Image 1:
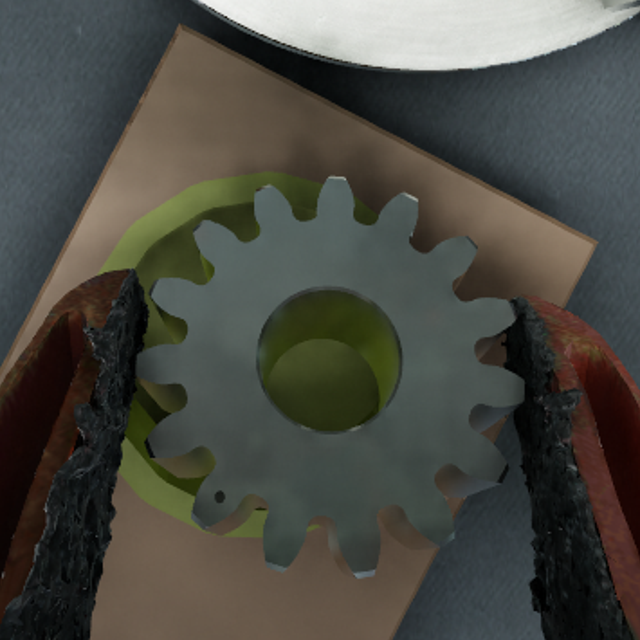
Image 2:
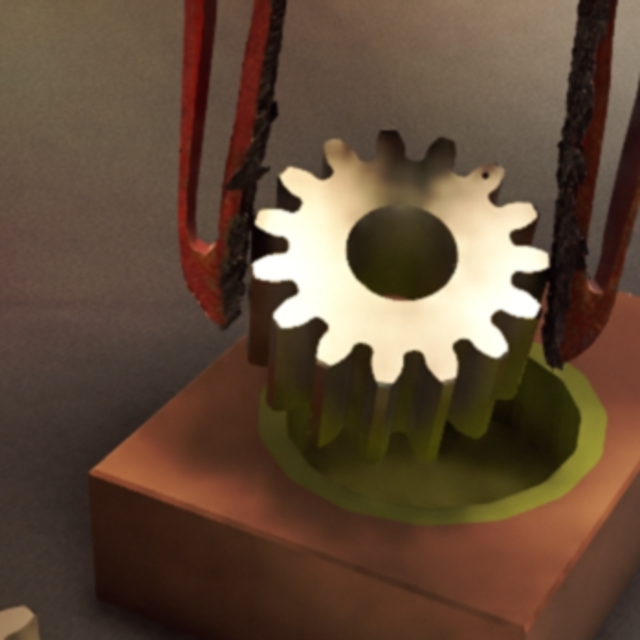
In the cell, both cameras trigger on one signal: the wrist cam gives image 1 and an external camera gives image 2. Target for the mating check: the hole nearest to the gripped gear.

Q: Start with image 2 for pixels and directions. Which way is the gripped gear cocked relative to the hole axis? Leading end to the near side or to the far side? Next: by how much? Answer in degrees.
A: Far side, 27 deg
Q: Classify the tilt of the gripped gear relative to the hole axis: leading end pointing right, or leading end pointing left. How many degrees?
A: Left, 4 deg
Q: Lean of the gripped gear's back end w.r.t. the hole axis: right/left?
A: Right
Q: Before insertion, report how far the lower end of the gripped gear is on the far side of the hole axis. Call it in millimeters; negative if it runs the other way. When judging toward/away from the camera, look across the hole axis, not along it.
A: 1.7
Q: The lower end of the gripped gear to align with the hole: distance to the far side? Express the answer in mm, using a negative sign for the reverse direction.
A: -1.7
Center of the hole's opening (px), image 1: x=262, y=356
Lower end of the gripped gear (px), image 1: x=322, y=396
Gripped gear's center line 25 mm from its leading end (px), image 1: x=329, y=357
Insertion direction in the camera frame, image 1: [-0.05, -0.02, 1.00]
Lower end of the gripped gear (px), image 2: x=387, y=339
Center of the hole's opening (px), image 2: x=433, y=414
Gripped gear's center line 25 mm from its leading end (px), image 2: x=402, y=252
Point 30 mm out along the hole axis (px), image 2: x=443, y=247
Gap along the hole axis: 12.4 mm
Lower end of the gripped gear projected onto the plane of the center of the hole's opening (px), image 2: x=384, y=405
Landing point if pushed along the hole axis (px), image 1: x=314, y=368
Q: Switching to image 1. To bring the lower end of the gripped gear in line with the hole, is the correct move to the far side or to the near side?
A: Near side
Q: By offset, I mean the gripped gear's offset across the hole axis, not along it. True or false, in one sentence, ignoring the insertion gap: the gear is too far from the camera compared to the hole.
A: True, it is too far from the camera.
